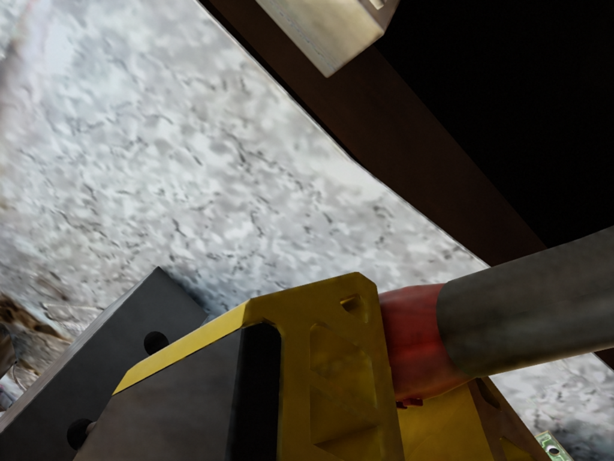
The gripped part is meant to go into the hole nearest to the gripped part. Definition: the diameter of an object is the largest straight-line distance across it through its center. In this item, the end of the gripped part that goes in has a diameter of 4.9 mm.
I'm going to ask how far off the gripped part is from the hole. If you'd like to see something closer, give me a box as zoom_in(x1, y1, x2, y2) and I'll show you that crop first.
zoom_in(40, 361, 140, 461)
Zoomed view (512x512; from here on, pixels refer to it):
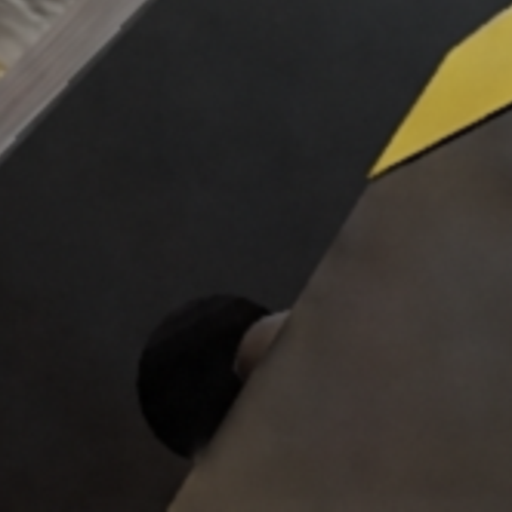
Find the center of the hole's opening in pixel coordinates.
[220, 379]
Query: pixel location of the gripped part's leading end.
[232, 369]
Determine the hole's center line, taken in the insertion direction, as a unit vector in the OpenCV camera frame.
[-0.63, 0.43, 0.65]
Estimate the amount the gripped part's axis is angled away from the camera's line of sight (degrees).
22°
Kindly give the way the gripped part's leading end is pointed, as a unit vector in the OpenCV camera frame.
[-0.64, 0.33, 0.70]
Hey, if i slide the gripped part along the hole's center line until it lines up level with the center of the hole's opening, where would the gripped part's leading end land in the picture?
[217, 377]
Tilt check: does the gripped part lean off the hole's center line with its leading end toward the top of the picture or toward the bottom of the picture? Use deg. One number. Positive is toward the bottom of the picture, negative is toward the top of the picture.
-5
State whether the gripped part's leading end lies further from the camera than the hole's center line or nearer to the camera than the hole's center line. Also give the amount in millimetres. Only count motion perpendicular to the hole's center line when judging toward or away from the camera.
0 mm
